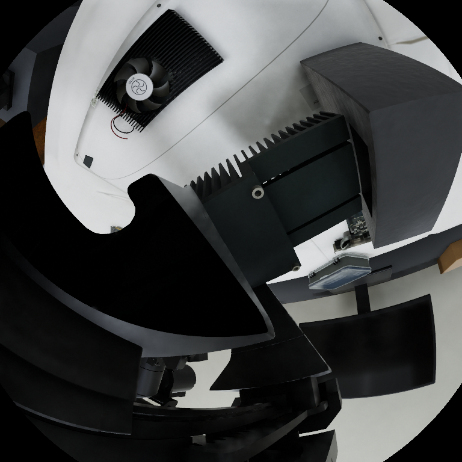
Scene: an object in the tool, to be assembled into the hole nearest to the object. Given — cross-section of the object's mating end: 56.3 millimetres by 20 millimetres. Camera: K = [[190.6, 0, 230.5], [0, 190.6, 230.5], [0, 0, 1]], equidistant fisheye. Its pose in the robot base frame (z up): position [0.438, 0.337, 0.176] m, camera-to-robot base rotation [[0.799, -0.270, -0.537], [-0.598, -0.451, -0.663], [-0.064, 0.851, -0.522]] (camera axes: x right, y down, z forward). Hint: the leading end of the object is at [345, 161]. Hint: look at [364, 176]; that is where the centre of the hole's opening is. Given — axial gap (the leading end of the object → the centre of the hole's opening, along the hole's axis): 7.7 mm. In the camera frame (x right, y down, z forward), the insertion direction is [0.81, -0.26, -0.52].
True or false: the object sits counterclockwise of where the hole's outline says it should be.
True.
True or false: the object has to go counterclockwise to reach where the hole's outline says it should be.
False.
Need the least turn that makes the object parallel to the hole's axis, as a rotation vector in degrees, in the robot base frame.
[0, -18, 7]
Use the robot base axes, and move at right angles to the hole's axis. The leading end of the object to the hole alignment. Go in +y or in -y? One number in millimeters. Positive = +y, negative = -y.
-7
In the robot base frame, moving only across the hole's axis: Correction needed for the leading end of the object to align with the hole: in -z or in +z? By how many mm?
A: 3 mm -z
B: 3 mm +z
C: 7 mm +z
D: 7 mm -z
C
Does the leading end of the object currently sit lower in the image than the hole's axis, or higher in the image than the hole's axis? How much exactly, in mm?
higher, 10 mm
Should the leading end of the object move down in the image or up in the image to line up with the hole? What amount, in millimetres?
down, 10 mm
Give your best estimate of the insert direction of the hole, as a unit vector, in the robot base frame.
[1.00, -0.02, 0.00]
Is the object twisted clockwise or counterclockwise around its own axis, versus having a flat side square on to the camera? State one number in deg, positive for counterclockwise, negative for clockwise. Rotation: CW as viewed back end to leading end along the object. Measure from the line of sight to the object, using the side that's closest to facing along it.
-33.0
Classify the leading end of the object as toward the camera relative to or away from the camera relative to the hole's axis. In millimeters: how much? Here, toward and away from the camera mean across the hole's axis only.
Can't tell exactly from this view: somewhere between 4 mm toward and 8 mm away. I'd look again from closer, or from another side.
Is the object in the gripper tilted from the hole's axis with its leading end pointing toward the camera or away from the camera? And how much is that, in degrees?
away, 18.1°
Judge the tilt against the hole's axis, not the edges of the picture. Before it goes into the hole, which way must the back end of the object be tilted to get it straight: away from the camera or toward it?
The back end must be tilted 18.1° away from the camera.
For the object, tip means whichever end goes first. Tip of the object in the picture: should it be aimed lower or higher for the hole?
lower
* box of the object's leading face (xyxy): [321, 111, 362, 209]
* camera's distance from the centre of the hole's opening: 11.2 cm
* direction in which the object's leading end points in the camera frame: [0.86, -0.45, -0.24]
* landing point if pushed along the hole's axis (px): [358, 157]
